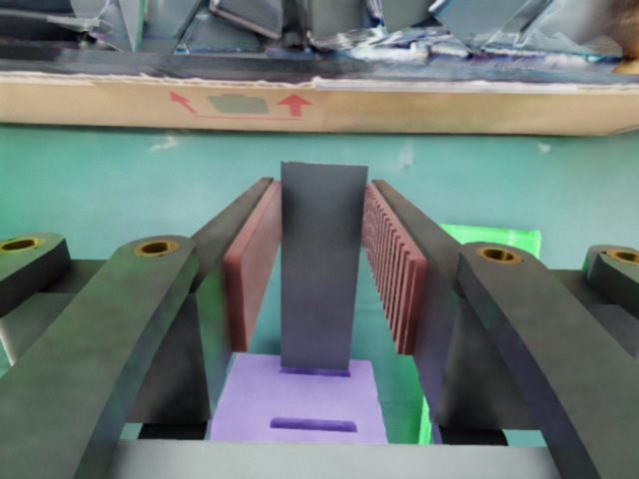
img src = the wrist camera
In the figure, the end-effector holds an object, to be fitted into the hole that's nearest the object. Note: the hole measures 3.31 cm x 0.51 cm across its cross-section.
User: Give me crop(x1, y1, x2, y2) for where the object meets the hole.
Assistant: crop(130, 90, 470, 430)
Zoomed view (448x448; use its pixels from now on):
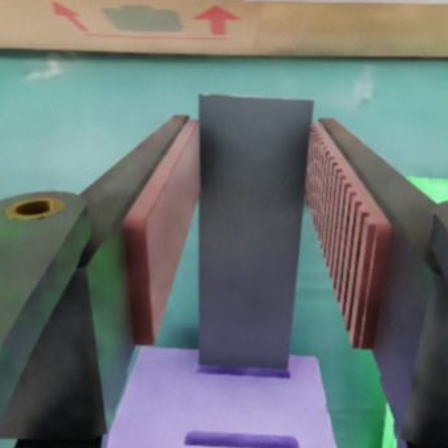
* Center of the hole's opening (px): [243, 370]
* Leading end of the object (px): [243, 364]
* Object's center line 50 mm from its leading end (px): [249, 237]
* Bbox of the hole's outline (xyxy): [195, 363, 290, 378]
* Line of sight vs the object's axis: 47°
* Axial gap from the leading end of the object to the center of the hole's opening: 3.0 mm
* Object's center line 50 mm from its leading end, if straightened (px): [253, 232]
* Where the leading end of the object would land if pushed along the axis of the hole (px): [242, 371]
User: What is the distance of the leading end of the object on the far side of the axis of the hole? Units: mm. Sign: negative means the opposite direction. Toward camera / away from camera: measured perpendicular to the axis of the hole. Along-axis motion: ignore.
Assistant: -0.2
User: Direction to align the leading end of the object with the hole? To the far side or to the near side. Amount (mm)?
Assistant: Far side, 0.2 mm
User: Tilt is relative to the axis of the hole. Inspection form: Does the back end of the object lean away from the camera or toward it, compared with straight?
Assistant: The back end leans 4° toward the camera.
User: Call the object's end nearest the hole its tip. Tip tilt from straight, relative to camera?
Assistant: 4° away from the camera.
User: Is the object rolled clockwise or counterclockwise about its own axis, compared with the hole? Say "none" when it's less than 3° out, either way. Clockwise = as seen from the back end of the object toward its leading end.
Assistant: none
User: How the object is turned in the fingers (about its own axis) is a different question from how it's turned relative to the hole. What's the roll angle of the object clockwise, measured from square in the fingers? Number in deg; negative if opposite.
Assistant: +1
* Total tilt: 4°
